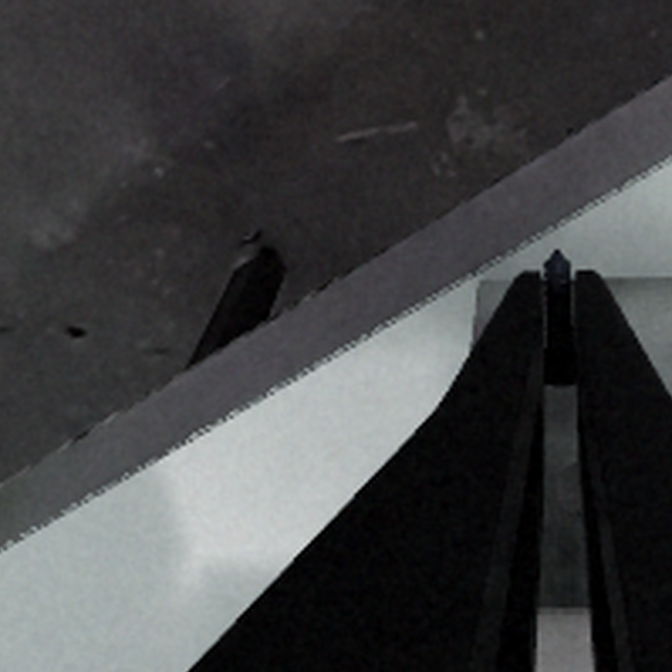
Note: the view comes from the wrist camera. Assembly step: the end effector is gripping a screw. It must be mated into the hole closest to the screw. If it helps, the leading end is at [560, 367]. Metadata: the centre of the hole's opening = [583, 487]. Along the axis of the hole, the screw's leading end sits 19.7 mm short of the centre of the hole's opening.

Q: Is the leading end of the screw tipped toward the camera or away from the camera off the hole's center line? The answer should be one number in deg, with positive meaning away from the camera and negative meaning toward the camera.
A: -6

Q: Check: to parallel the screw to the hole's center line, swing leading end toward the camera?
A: no

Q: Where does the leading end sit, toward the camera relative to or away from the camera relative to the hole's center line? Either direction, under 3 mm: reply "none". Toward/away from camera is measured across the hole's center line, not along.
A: away

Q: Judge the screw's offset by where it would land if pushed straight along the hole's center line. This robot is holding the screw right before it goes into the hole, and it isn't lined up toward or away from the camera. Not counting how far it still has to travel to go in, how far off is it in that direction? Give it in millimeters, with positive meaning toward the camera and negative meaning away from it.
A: -3.6 mm
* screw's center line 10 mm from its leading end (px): [558, 306]
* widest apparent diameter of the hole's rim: 58 px
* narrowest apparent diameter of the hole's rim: 54 px
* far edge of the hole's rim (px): [583, 461]
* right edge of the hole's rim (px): [612, 487]
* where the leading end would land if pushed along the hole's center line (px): [562, 464]
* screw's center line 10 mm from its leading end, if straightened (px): [559, 311]
